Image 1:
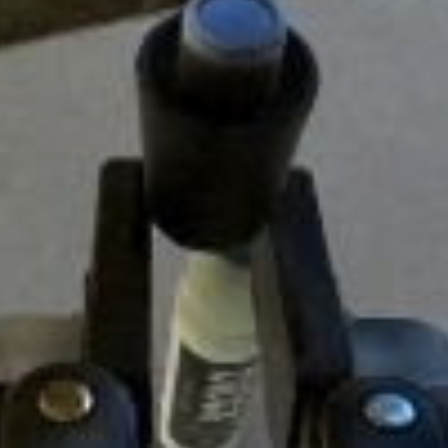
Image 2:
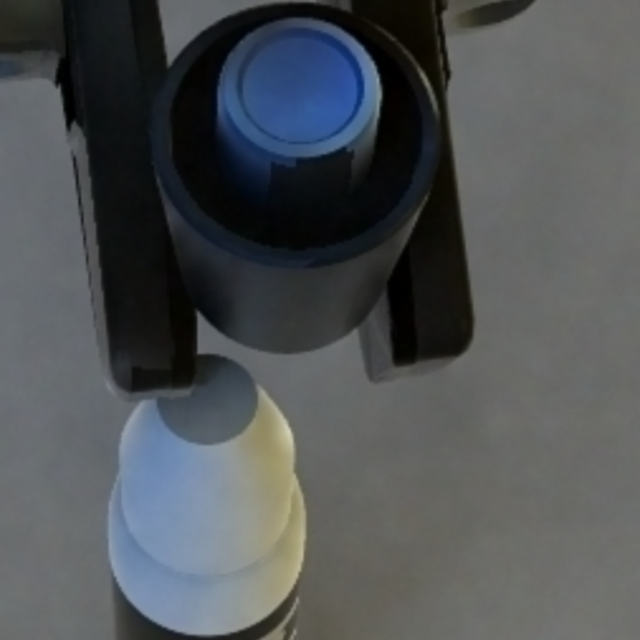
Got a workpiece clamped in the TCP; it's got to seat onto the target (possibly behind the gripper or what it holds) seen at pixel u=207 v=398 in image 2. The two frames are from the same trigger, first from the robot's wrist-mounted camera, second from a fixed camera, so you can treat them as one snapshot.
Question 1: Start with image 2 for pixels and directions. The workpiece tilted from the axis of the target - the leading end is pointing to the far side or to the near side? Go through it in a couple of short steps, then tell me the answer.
Leading end at (283, 258)
30 mm back along its center line: (299, 89)
If it were straight, that would be at (296, 24)
The difference has a component of 61.5 px to the near side
At about 13.1 px/mm, that's 61.5 / 13.1 = 4.7 mm
Its upper end leans asin(4.7 / 30) = 9° that way, so its leading end points to the far side
Answer: far side
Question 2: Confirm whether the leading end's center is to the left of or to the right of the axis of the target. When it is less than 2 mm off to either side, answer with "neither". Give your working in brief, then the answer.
Leading end at (283, 258), target at (207, 398)
Gap along the axis ≈ 16.5 mm
Pushed straight on, it lands at (278, 360)
Its miss has a component of 69.6 px right
Scale that way ≈ 12.65 px/mm
Offset = 69.6 / 12.65 = 5.5 mm
Answer: right
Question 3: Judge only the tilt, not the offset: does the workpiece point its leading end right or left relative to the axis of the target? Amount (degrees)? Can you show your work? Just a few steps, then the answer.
Leading end at (283, 258)
30 mm back along its center line: (299, 89)
If it were straight, that would be at (296, 24)
The difference has a component of 4.2 px right
At about 15.84 px/mm, that's 4.2 / 15.84 = 0.3 mm
Its upper end leans asin(0.3 / 30) = 1° that way, so its leading end points left
Answer: 1° left
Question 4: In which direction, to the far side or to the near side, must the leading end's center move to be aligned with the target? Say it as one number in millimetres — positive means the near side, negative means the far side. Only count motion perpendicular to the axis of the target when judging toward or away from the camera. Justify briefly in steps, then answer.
Image 2: leading end at (283, 258), target at (207, 398)
Image 1: leading end at (209, 202), target at (243, 241)
Let g be the gap along the axis, d the offset away from image 2's camera, and s the offset to the right in image 2
s ≈ 5.5 mm
In image 2 it looks 10.3 mm out along the axis: 0.45 g + 0.89 d - 0.03 s = 10.3
In image 1 it looks 3.6 mm out along the axis: 0.44 g - 0.9 d - 0.08 s = 3.6
Solving: g = 16.3 mm, d = 3.5 mm
Answer: +3.5
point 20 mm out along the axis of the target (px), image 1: (261, 170)
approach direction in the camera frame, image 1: [-0.11, 0.54, 0.84]
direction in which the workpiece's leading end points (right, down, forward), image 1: [-0.12, 0.66, 0.74]
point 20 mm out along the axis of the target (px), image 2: (207, 274)
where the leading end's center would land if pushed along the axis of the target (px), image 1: (200, 258)
